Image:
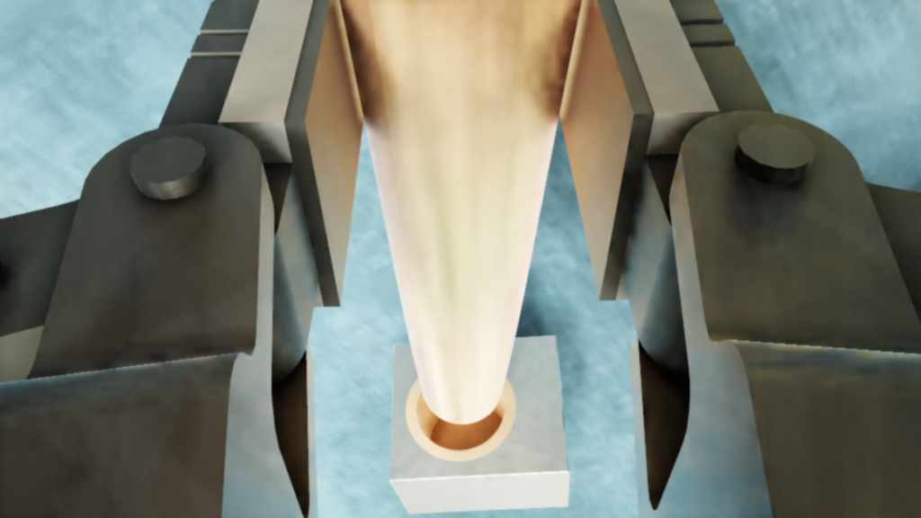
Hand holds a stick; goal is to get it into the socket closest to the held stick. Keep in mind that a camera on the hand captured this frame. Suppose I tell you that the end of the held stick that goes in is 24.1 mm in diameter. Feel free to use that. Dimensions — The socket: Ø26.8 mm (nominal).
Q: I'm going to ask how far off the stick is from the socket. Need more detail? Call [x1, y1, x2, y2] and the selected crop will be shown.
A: [250, 98, 670, 518]
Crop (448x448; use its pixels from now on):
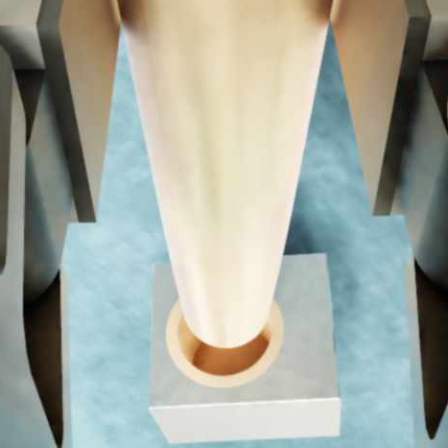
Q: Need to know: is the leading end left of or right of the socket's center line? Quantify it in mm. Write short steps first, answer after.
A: Leading end at (226, 305), socket at (224, 329)
Gap along the axis ≈ 15.5 mm
Pushed straight in, it lands at (231, 327)
Its miss has a component of 7.9 px right
Scale that way ≈ 3.53 px/mm
Offset = 7.9 / 3.53 = 2.2 mm
=> right, 2.2 mm
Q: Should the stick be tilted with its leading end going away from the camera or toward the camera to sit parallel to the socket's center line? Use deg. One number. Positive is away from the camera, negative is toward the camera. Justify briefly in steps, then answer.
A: If it were straight, the stick would be seen about 24° from end-on
It's seen about 15° from end-on
Its rear end leans 24 - 15 = 9° toward the camera, so its leading end points away from the camera
=> -9
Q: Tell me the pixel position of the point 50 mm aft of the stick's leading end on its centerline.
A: (226, 243)
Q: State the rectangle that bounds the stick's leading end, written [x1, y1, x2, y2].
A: [182, 264, 269, 348]
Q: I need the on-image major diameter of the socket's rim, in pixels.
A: 95 px
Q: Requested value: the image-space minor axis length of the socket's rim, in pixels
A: 88 px
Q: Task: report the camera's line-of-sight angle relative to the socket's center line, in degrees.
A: 23 degrees
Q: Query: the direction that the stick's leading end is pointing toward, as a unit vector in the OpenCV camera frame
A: [0.00, 0.41, 0.91]
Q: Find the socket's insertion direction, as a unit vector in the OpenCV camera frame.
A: [0.11, 0.54, 0.83]
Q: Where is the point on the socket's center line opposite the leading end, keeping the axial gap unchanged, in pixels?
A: (218, 307)
